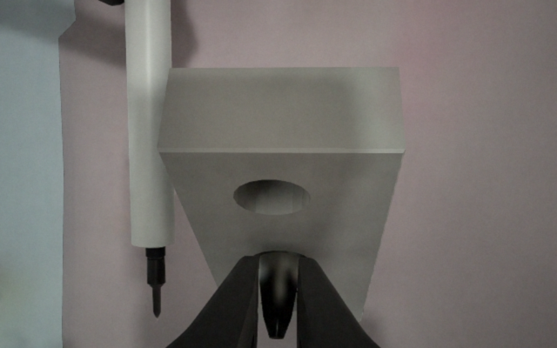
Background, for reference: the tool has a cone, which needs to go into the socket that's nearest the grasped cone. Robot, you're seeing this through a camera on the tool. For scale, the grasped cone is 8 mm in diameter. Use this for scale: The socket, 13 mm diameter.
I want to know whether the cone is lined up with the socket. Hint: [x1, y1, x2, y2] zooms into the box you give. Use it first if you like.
[170, 168, 350, 348]
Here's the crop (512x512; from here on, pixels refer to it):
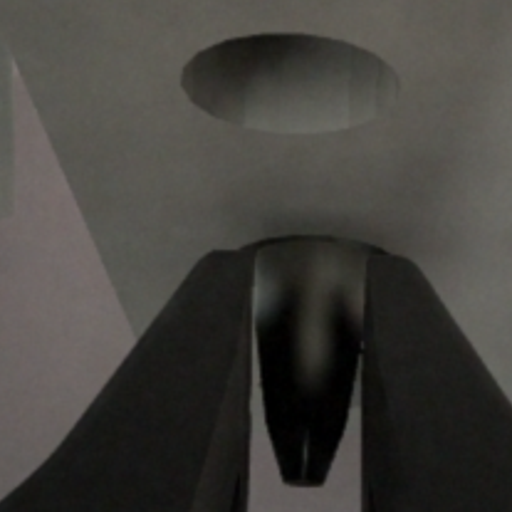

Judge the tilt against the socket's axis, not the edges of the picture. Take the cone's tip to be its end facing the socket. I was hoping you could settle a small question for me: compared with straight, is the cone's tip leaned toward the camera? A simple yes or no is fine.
Yes

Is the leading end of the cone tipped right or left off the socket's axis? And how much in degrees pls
0°

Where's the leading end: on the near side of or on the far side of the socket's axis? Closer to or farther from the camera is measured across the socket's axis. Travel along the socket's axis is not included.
Near side

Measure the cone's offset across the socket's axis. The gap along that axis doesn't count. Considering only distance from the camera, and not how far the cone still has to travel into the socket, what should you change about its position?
Move it farther from the camera

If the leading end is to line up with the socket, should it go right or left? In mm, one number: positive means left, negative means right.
0

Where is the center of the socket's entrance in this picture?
x=314, y=267

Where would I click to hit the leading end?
x=312, y=253

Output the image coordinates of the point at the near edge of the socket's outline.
x=315, y=234

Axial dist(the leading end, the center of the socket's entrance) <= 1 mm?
Yes

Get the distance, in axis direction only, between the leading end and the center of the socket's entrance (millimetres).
1 mm

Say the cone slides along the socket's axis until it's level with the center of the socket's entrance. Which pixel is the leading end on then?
x=312, y=241

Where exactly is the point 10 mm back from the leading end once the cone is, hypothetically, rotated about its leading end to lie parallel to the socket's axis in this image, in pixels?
x=307, y=391

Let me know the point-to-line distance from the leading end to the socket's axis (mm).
5 mm
